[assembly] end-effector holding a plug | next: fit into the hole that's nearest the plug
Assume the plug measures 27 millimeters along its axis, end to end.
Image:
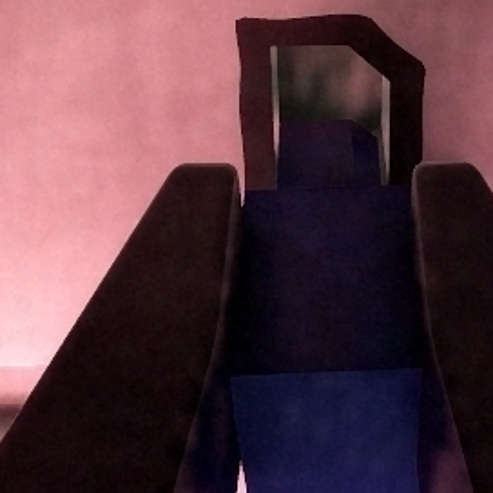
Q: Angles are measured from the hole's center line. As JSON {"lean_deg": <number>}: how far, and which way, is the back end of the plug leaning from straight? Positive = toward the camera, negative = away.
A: {"lean_deg": -7}
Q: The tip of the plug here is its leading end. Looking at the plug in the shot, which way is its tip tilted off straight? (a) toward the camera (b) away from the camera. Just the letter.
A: a
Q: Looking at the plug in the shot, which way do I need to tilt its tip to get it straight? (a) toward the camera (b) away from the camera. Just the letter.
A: b
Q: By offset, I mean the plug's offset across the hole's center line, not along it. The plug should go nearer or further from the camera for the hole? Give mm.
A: Nearer, 4 mm.
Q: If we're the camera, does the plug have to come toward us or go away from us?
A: toward us
